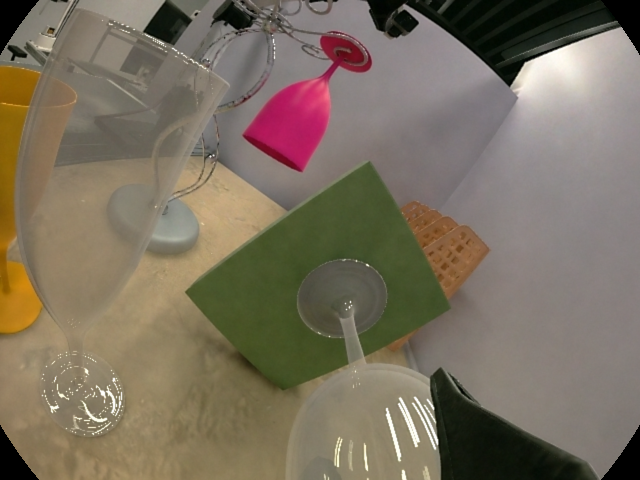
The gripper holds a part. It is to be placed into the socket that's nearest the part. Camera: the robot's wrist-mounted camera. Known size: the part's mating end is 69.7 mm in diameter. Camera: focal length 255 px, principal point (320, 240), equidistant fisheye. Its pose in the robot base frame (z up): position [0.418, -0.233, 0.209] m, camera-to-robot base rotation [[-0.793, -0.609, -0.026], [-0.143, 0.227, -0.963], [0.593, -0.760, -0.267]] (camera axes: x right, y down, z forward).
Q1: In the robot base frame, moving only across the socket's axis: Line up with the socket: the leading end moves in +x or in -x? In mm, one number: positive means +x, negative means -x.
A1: -3.2
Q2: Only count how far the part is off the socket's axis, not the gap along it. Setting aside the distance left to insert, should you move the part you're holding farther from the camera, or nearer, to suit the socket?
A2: Farther
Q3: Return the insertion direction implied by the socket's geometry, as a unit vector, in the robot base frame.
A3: [0.13, -0.99, 0.00]
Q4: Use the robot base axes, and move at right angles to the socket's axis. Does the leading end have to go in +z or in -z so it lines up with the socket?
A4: -z
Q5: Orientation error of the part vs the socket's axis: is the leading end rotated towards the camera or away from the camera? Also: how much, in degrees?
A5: away, 1°
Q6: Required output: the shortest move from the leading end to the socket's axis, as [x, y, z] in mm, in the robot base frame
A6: [-3.2, -0.4, -2.3]
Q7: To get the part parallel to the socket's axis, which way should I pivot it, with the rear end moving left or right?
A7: left
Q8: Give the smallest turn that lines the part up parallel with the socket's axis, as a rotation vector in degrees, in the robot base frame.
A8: [-4, 0, -3]
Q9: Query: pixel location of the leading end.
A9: (342, 300)
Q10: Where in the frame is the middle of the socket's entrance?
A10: (343, 300)
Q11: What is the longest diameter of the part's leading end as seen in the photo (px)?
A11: 90 px
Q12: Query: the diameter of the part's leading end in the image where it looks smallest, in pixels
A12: 76 px
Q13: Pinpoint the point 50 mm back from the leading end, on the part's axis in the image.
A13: (352, 342)
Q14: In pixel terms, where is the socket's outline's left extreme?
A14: (299, 304)
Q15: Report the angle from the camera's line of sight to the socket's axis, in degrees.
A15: 32°
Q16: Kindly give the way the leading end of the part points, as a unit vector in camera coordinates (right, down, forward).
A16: [-0.04, -0.29, 0.96]
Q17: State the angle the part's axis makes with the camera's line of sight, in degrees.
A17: 31°
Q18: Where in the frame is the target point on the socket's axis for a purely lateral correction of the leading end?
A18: (344, 305)
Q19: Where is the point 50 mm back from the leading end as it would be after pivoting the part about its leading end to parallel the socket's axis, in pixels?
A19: (345, 343)
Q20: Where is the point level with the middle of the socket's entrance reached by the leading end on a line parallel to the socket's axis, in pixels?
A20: (342, 296)
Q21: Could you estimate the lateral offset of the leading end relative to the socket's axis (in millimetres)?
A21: 4.0 mm
